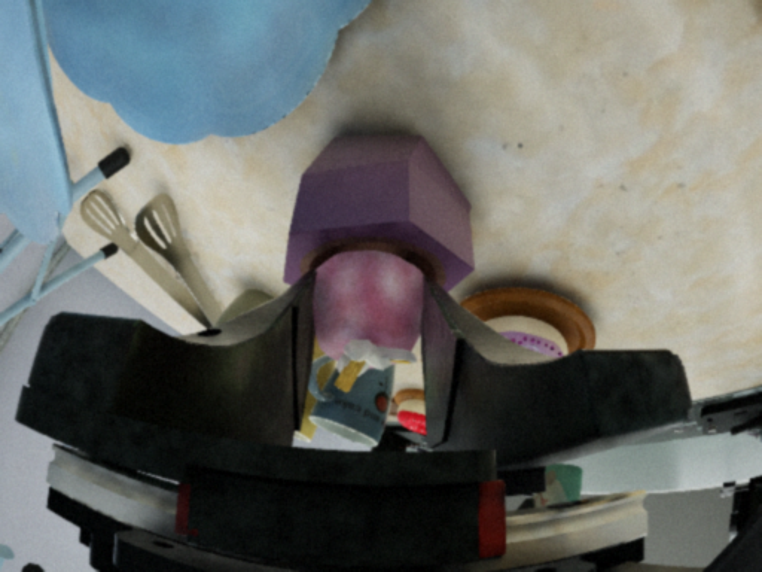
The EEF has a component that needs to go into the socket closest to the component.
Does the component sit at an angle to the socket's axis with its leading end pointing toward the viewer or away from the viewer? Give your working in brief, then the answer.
If it were straight, the component would be seen about 66° from end-on
It's seen about 54° from end-on
Its rear end leans 66 - 54 = 12° toward the viewer, so its leading end points away from the viewer
Answer: Away

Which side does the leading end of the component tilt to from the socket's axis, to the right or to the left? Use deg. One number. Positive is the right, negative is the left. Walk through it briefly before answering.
Leading end at (369, 288)
30 mm back along its center line: (365, 346)
If it were straight, that would be at (365, 351)
The difference has a component of 0.5 px to the left
At about 2.38 px/mm, that's 0.5 / 2.38 = 0.2 mm
Its rear end leans asin(0.2 / 30) = 0° that way
Answer: 0

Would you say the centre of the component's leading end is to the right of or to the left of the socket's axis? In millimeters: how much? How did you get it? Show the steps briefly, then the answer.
Leading end at (369, 288), socket at (372, 277)
Gap along the axis ≈ 5.9 mm
Pushed straight in, it lands at (370, 276)
Its miss has a component of 2.3 px to the left
Scale that way ≈ 2.14 px/mm
Offset = 2.3 / 2.14 = 1.1 mm
Answer: Left, 1.1 mm
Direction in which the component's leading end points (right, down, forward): [0.04, -0.80, 0.60]
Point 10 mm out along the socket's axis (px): (371, 296)
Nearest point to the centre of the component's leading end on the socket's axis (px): (371, 288)
